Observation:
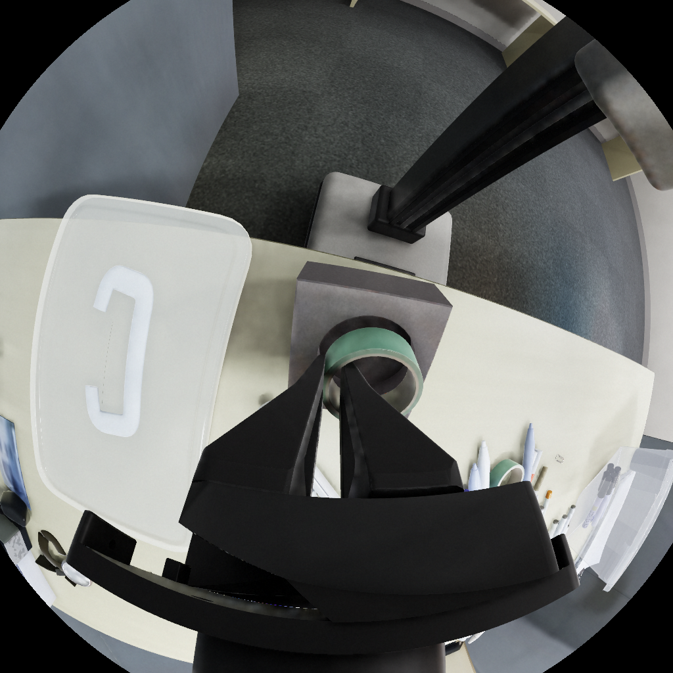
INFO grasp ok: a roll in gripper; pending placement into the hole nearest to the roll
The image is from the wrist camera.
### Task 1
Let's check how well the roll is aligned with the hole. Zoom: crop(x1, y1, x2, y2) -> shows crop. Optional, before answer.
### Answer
crop(260, 260, 470, 470)
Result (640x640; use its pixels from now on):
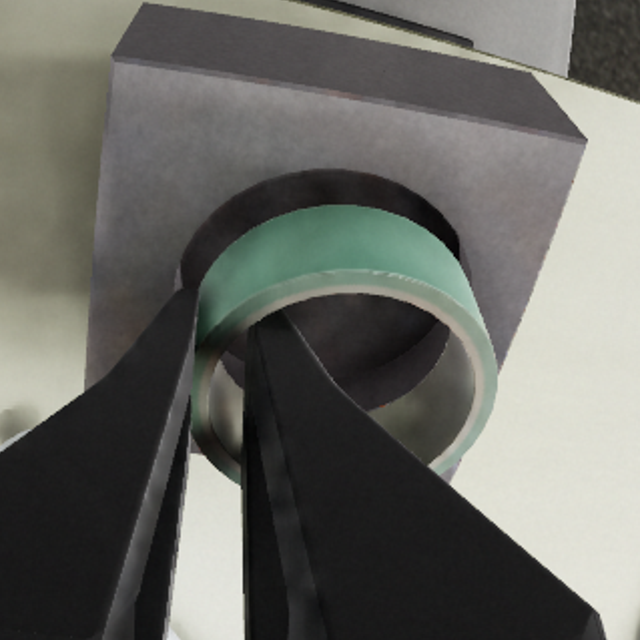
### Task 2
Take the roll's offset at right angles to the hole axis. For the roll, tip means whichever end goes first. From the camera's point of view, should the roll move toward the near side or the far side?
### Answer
Toward the near side.
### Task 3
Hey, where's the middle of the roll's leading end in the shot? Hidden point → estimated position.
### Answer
[333, 329]
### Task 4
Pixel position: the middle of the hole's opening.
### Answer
[324, 305]
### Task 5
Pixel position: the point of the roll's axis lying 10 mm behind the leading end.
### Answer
[338, 371]
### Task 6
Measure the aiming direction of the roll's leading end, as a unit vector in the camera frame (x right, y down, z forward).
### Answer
[0.02, -0.50, 0.87]
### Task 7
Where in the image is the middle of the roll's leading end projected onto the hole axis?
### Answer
[325, 317]
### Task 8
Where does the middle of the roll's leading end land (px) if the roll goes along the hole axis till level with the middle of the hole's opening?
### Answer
[332, 317]
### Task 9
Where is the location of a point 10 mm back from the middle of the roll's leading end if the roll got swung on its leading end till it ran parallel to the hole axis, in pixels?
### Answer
[337, 371]
